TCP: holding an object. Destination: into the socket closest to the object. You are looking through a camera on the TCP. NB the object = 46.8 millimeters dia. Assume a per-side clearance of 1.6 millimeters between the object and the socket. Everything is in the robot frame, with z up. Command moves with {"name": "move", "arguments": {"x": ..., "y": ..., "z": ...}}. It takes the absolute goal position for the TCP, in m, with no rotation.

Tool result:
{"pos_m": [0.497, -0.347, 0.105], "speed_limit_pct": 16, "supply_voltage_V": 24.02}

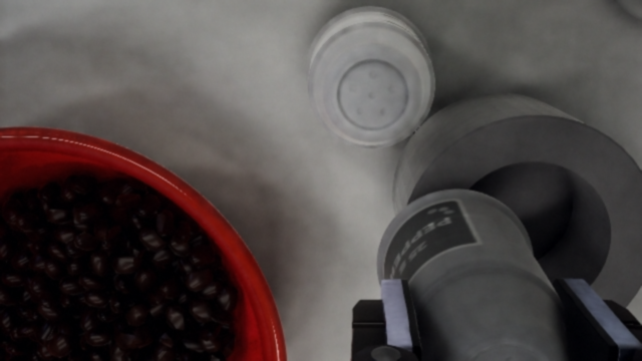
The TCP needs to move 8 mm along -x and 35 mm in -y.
{"name": "move", "arguments": {"x": 0.489, "y": -0.382, "z": 0.105}}
